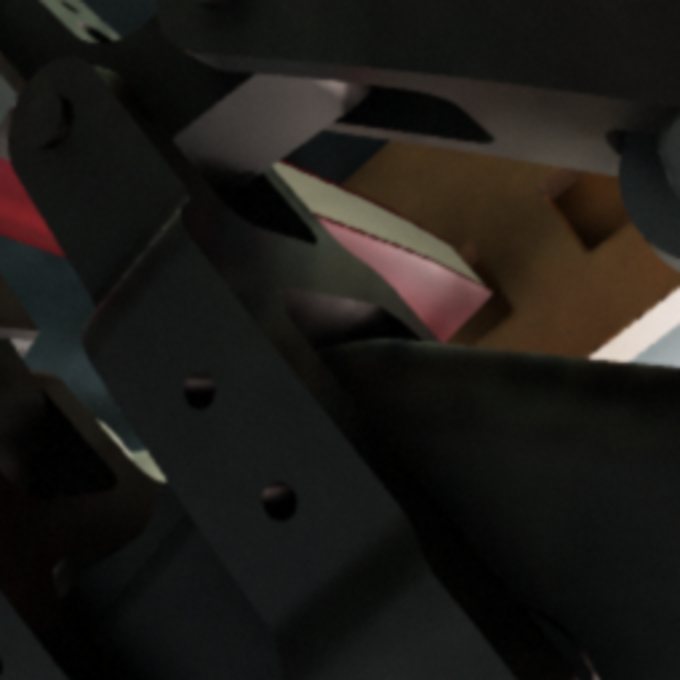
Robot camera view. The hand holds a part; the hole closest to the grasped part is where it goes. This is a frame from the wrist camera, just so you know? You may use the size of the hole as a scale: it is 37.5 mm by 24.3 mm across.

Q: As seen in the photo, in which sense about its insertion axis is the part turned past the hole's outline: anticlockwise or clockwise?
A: anticlockwise
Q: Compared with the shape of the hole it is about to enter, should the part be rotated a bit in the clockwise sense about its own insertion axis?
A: Yes
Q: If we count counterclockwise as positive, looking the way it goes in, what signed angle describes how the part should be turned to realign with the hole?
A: -8°
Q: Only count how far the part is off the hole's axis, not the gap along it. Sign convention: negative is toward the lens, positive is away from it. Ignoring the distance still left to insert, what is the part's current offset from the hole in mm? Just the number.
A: -3
